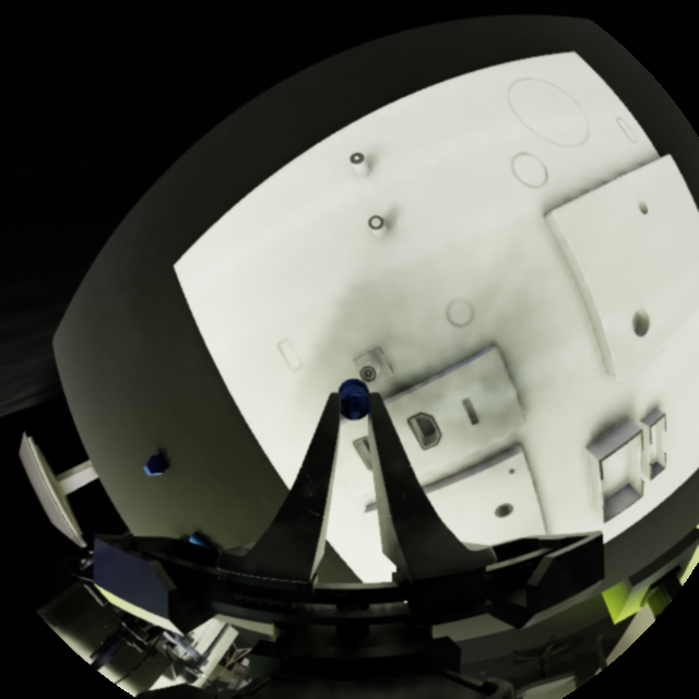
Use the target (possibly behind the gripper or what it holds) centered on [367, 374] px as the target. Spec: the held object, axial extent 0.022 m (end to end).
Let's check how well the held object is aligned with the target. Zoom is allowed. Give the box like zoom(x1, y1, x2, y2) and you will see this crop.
zoom(300, 330, 410, 440)
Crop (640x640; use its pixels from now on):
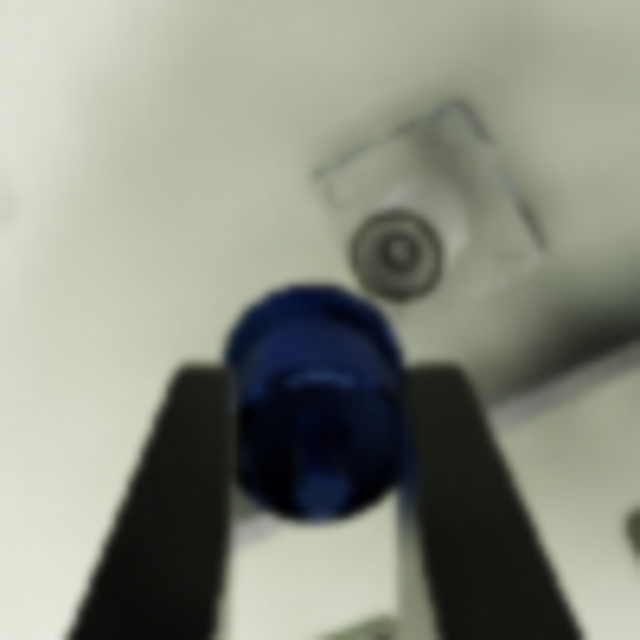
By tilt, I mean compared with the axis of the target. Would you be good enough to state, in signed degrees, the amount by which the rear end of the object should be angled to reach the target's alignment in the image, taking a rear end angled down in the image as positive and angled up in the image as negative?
-7°
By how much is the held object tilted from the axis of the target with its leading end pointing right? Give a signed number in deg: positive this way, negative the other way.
-15
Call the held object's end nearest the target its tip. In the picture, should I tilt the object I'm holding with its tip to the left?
No
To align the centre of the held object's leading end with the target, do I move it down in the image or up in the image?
Up
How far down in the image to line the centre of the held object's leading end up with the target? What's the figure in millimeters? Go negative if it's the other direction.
-5
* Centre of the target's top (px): (396, 258)
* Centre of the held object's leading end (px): (312, 363)
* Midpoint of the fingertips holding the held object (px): (300, 388)
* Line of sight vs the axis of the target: 17°
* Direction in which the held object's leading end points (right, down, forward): [-0.02, -0.28, 0.96]
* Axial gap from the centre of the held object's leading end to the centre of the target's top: 15 mm
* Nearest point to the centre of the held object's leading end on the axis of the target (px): (361, 303)
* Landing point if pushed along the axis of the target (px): (351, 313)
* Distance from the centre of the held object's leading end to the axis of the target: 7 mm
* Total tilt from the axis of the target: 17°
